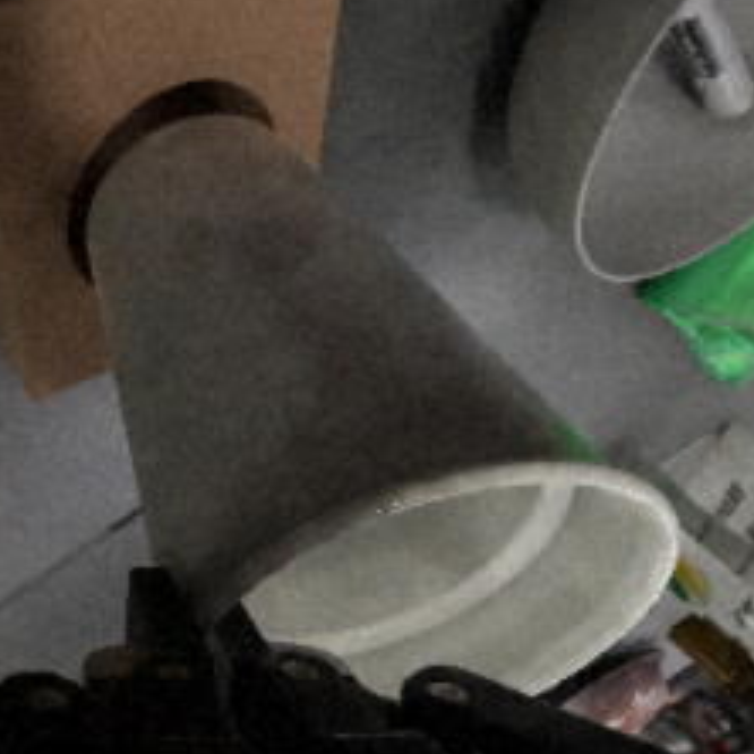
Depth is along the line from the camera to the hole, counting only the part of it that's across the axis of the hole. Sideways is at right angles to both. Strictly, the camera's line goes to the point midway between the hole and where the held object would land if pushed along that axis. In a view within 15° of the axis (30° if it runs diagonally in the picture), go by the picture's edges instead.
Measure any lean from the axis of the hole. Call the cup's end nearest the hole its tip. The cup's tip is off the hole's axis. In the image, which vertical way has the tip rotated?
Up
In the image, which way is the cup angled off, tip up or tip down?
Tip up
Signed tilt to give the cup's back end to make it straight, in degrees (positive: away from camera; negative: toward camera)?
+12°
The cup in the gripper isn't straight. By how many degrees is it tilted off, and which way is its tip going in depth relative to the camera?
12°, tip away from the camera
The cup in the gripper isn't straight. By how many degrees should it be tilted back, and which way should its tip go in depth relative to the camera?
12°, tip toward the camera
